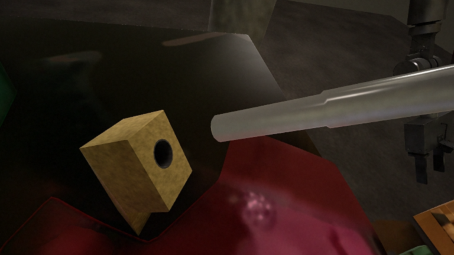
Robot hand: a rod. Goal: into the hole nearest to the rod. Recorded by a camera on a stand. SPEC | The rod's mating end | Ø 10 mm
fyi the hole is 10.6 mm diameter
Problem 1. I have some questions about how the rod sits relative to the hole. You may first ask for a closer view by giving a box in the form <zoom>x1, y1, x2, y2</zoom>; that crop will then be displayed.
<zoom>110, 30, 310, 230</zoom>
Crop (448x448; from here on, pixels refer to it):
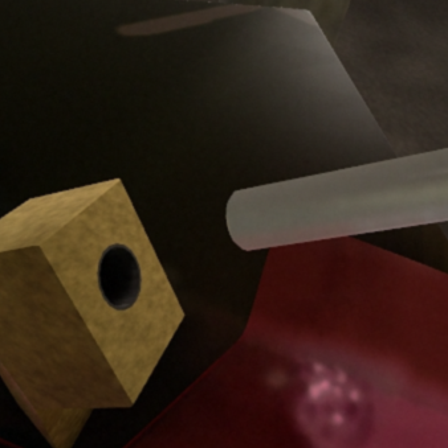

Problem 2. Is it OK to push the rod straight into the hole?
Not yet. Shift the rod 6.1 mm down in the image and 2.7 mm towards the camera. Then push it straight in.
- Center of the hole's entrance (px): (120, 276)
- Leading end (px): (237, 221)
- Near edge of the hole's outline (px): (100, 281)
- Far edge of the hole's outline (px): (139, 272)
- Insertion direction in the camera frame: [-0.93, 0.16, 0.34]
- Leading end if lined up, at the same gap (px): (236, 260)
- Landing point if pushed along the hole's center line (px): (125, 240)
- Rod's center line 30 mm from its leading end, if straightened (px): (430, 187)
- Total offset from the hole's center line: 6.7 mm
